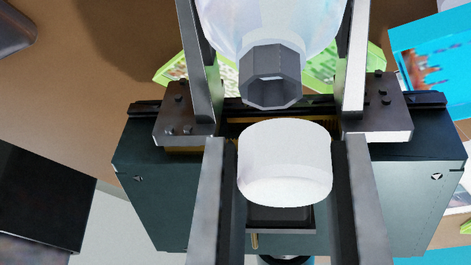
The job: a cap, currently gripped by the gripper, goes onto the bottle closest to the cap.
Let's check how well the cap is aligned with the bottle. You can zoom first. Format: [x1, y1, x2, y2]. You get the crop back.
[220, 50, 410, 240]
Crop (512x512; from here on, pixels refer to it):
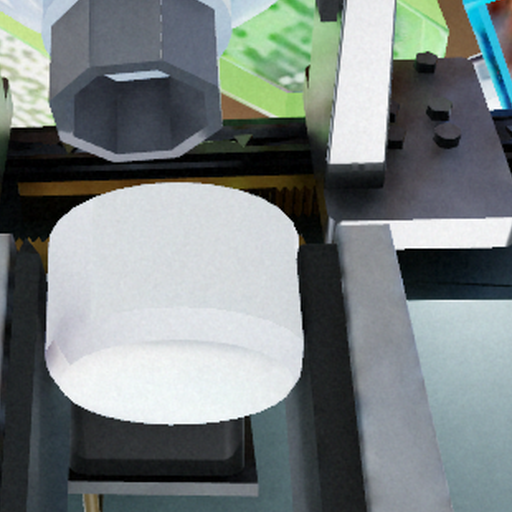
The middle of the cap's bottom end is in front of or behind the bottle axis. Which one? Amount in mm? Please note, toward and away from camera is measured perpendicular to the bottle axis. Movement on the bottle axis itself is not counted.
0.3 mm behind
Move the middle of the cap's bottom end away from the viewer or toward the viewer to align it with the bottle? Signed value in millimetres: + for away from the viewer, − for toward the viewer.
-0.3
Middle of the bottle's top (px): (136, 114)
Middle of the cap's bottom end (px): (171, 248)
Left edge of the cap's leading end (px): (49, 250)
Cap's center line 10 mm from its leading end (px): (174, 352)
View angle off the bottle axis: 55 degrees
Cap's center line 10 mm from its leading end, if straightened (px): (173, 353)
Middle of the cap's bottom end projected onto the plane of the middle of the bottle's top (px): (168, 116)
